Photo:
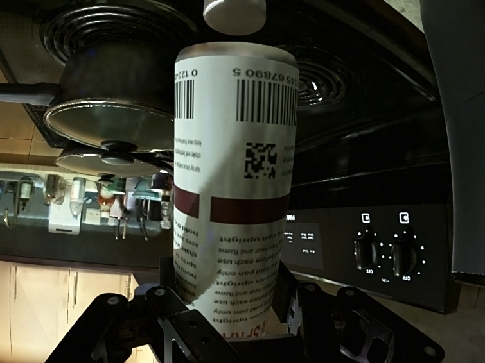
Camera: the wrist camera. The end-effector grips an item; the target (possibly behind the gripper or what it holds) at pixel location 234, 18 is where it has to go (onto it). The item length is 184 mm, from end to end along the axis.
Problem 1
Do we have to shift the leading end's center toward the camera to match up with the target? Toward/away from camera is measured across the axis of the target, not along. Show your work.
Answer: Leading end at [237, 54], target at [234, 18]
Gap along the axis ≈ 11.6 mm
Pushed straight on, it lands at [237, 34]
Its miss has a component of 15.8 px away from the camera
Scale that way ≈ 1.37 px/mm
Offset = 15.8 / 1.37 = 11.5 mm
Final answer: Yes

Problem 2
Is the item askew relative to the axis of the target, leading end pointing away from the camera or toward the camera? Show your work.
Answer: If it were straight, the item would be seen about 55° from end-on
It's seen about 78° from end-on
Its back end leans 78 - 55 = 23° away from the camera, so its leading end points toward the camera
Final answer: Toward

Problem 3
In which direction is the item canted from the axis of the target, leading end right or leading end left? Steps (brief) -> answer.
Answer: Leading end at [237, 54]
50 mm back along its center line: [233, 164]
If it were straight, that would be at [230, 162]
The difference has a component of 3.6 px right
At about 2.4 px/mm, that's 3.6 / 2.4 = 1.5 mm
Its back end leans asin(1.5 / 50) = 2° that way, so its leading end points left
Final answer: Left
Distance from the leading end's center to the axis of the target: 11.6 mm
